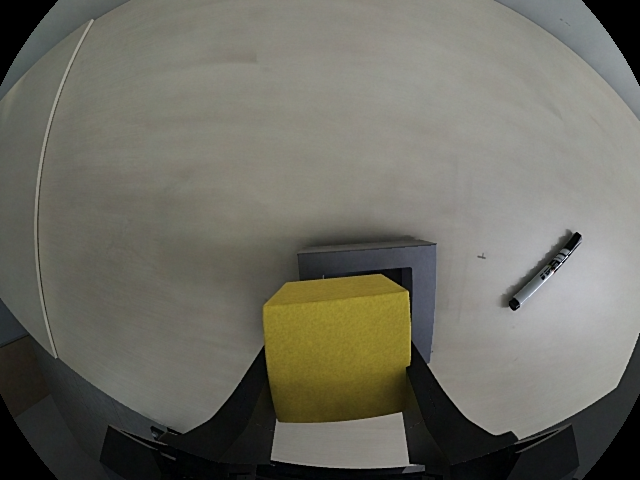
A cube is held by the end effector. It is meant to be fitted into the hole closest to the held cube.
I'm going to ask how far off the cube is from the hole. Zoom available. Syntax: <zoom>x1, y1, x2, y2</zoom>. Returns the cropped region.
<zoom>240, 200, 510, 470</zoom>
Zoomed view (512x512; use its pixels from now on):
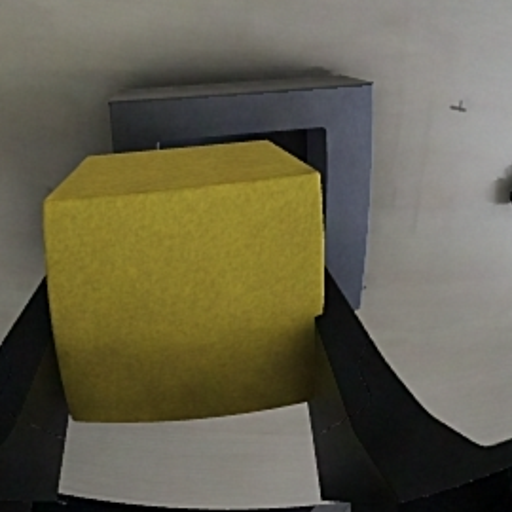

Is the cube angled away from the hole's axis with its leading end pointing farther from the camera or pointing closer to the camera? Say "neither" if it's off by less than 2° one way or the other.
farther

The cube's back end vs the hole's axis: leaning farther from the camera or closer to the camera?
closer

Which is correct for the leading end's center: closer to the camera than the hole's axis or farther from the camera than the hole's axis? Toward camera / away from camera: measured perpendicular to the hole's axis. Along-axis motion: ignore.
closer

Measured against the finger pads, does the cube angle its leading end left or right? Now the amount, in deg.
left, 3°

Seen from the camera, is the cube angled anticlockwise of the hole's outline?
Yes

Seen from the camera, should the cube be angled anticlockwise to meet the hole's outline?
No

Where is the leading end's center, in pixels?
[184, 236]

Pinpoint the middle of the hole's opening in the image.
[244, 215]

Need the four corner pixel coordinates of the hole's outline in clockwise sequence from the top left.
[152, 139], [327, 126], [322, 277], [164, 292]

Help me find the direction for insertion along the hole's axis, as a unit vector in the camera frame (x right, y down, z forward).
[0.04, -0.09, 1.00]

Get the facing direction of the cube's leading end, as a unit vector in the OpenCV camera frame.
[0.04, 0.01, 1.00]

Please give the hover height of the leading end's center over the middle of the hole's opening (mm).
24 mm

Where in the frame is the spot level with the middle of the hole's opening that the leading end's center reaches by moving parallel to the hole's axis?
[182, 210]
